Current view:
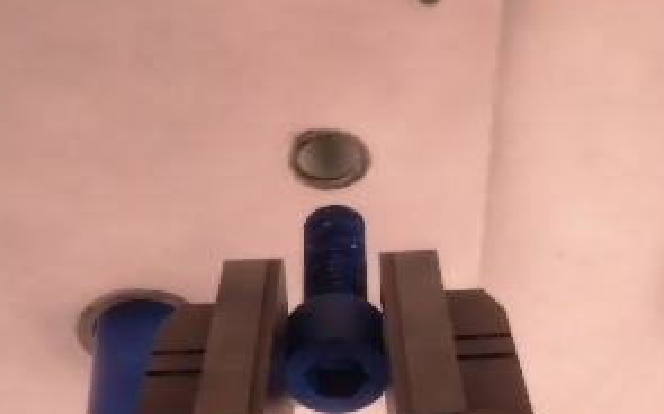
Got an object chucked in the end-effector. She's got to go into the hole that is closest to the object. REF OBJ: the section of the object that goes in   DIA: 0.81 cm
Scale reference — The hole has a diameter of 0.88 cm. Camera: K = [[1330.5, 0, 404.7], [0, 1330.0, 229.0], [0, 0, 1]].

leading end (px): (334, 226)
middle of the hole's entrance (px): (327, 159)
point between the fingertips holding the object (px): (336, 354)
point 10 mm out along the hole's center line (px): (330, 206)
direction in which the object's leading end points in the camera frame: [-0.05, -0.63, 0.78]
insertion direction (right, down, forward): [-0.07, -0.71, 0.70]
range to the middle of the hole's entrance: 19.9 cm
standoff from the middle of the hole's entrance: 23.3 mm
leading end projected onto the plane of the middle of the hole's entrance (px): (328, 111)

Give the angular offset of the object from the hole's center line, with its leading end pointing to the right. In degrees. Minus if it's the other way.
1

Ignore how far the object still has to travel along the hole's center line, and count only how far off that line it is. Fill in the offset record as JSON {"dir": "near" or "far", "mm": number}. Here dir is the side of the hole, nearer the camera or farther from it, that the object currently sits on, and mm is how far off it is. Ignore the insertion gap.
{"dir": "near", "mm": 9.5}

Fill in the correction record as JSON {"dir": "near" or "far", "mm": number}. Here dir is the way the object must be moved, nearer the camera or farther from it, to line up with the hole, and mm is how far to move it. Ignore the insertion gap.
{"dir": "far", "mm": 9.5}

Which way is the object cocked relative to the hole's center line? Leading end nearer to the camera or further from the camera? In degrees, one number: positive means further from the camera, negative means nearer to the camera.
7

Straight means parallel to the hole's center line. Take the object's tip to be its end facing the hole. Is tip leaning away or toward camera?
away
